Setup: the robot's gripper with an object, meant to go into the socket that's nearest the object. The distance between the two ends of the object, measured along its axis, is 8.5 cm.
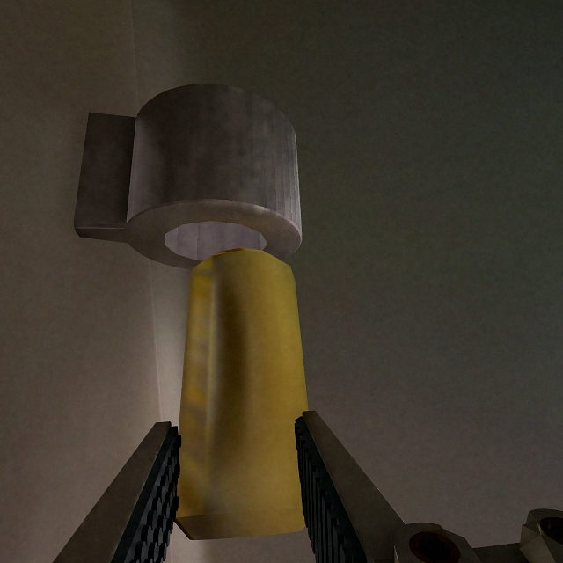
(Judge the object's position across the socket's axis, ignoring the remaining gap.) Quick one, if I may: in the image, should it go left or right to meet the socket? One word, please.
left
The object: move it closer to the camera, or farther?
Farther
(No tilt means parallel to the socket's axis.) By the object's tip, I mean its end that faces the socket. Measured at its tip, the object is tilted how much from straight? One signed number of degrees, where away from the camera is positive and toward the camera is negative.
+15°
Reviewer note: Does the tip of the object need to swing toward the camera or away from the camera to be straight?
The tip needs to swing 15° toward the camera.
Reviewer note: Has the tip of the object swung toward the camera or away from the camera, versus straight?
The tip has swung 15° away from the camera.
